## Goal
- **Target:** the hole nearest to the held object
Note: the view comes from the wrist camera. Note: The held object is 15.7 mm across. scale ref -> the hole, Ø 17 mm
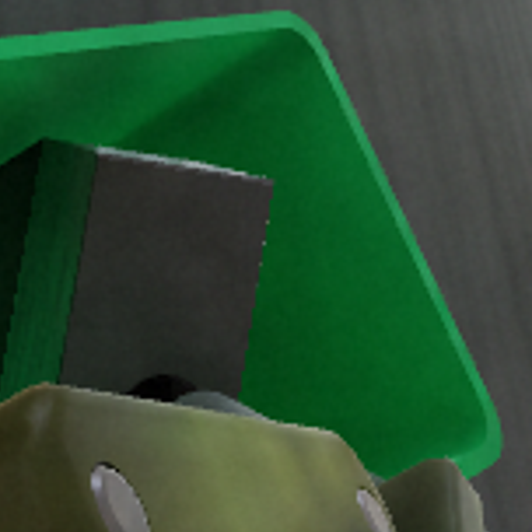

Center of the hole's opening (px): (162, 423)
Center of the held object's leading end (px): (198, 439)
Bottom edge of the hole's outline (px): (162, 473)
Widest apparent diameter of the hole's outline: 102 px
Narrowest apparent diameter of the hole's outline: 91 px
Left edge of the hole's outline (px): (114, 427)
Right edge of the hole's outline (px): (210, 420)
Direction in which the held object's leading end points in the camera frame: [-0.32, 0.08, 0.94]
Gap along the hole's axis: 27 mm
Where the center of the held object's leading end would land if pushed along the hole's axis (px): (155, 404)
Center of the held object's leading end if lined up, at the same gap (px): (206, 460)

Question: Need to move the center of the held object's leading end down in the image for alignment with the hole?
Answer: Yes

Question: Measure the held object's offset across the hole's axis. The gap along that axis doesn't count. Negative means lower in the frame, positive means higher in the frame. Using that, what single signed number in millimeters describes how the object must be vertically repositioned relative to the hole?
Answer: -3 mm
